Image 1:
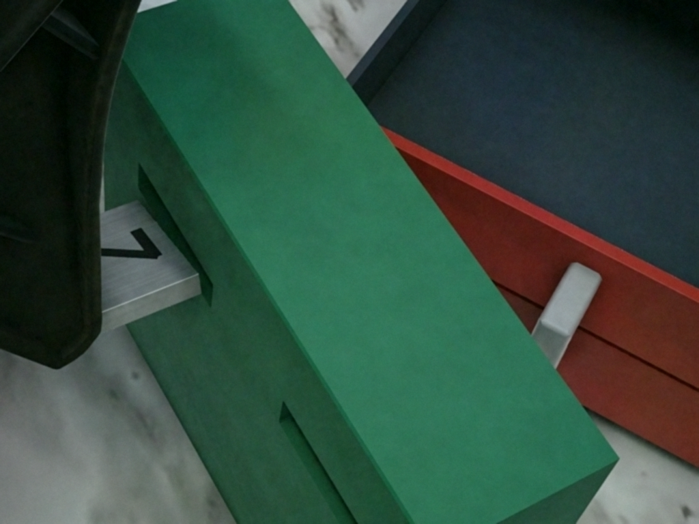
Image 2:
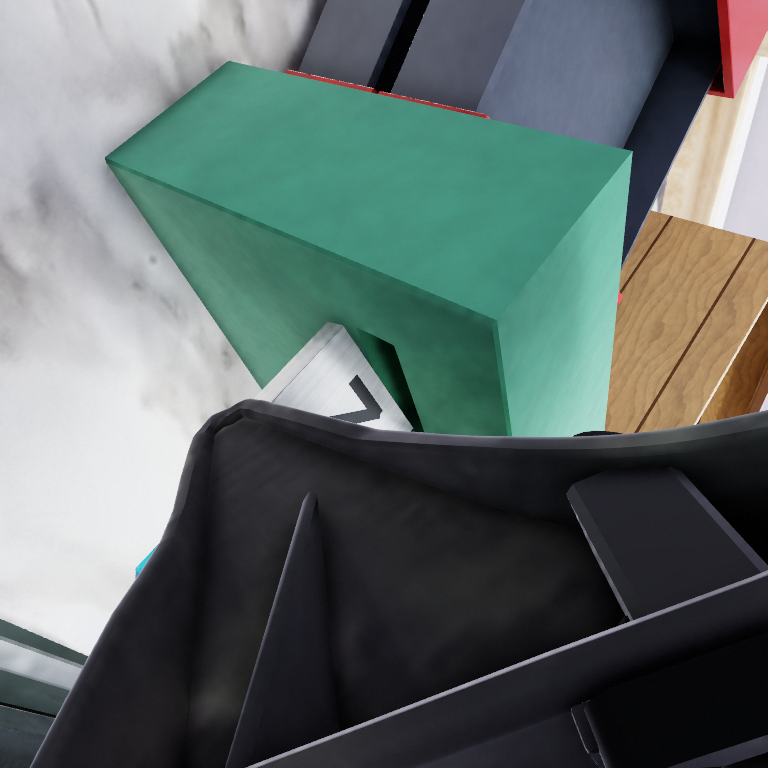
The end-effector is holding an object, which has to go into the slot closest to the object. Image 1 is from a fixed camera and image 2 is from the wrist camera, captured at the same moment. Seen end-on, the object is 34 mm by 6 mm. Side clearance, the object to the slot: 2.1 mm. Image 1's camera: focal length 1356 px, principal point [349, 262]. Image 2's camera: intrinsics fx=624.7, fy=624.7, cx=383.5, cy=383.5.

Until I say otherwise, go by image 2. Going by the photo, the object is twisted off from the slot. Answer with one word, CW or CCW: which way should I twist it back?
CW
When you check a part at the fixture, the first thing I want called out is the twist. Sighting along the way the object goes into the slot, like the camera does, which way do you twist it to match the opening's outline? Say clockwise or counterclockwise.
clockwise
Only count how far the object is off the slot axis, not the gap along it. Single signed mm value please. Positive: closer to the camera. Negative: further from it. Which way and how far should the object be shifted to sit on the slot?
2
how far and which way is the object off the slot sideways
5 mm left
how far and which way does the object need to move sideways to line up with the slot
5 mm right
